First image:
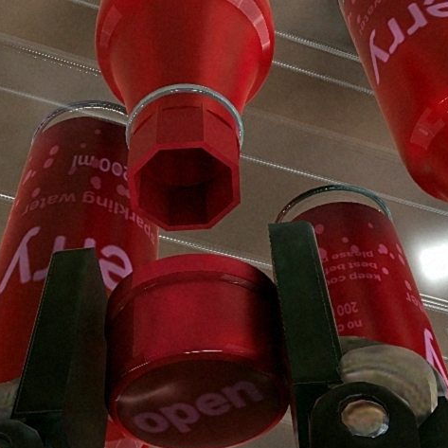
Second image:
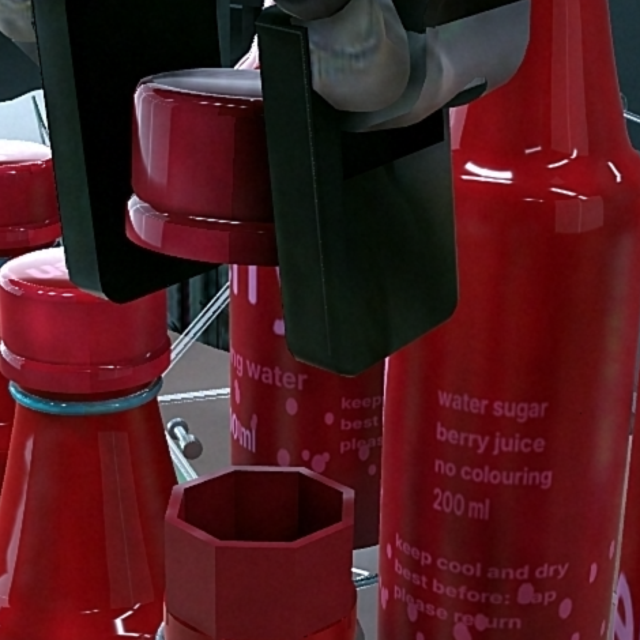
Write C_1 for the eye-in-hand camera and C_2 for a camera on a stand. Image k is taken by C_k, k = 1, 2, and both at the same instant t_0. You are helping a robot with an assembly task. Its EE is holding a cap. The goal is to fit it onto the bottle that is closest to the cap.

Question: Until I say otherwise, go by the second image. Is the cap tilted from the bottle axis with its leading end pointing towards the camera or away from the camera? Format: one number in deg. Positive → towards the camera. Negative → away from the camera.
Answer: 4

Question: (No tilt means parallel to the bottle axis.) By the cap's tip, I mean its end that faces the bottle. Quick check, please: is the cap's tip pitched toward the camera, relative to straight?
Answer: Yes

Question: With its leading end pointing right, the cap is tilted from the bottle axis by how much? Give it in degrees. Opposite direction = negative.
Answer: -2

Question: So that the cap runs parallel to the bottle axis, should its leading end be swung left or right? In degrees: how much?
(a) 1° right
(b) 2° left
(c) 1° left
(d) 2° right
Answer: d

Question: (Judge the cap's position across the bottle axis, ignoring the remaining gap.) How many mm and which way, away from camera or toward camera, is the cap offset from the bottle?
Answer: 1.6 mm away from the camera.

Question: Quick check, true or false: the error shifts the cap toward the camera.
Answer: False

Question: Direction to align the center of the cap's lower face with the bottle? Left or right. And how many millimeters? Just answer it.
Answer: right, 0.8 mm

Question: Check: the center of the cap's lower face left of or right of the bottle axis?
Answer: left
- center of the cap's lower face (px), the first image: [194, 314]
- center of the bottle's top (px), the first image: [184, 188]
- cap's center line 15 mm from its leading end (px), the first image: [198, 394]
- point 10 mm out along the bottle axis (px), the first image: [184, 220]
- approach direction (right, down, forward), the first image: [-0.01, -0.59, 0.81]
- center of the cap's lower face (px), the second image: [255, 236]
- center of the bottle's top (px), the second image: [261, 504]
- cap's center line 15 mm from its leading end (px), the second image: [260, 104]
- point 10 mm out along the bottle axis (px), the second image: [262, 429]
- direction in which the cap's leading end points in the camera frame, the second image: [-0.07, 0.95, 0.30]
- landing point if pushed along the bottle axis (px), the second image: [255, 498]
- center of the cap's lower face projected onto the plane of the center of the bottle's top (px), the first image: [192, 189]

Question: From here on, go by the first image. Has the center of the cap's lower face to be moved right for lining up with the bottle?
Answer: no

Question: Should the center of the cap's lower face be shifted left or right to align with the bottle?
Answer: left
